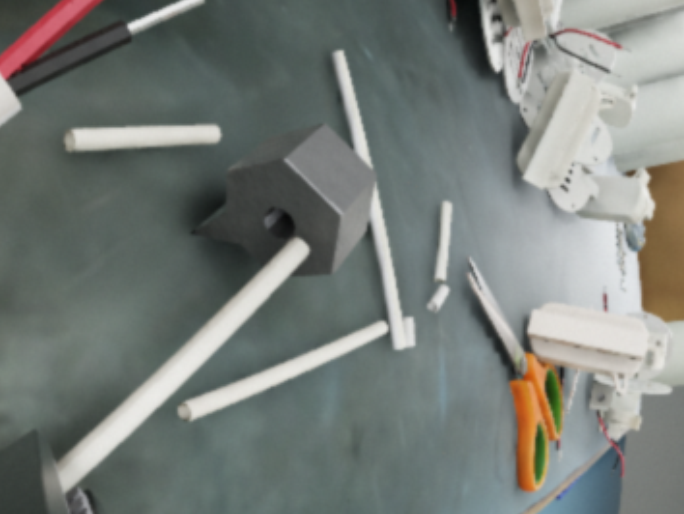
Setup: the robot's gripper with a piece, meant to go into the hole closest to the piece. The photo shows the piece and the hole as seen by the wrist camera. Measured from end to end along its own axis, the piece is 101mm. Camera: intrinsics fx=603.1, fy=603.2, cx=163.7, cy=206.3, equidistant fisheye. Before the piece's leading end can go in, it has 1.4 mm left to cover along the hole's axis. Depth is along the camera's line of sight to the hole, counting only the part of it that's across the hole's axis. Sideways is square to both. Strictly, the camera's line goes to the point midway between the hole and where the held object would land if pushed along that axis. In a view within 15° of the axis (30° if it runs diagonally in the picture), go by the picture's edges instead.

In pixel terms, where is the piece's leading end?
[300, 246]
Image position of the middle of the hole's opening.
[279, 223]
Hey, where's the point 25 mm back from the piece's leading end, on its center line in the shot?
[230, 317]
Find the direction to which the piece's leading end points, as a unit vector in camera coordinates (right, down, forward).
[0.69, -0.56, 0.46]
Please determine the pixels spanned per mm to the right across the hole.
4.3
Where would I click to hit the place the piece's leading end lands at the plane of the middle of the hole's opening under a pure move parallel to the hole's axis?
[302, 243]
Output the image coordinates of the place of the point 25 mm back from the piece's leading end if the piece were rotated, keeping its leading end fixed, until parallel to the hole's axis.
[241, 310]
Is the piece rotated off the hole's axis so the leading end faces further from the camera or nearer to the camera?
Nearer
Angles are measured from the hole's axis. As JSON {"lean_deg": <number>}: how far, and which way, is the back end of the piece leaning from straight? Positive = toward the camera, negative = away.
{"lean_deg": -11}
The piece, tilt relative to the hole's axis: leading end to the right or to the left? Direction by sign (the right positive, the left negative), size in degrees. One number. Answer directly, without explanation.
+1
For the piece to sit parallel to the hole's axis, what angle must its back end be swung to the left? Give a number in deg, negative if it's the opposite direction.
-1
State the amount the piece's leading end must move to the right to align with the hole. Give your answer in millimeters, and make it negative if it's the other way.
-7.2
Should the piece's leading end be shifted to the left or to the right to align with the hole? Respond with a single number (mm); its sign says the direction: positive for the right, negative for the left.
-7.2
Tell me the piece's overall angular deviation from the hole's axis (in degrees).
11
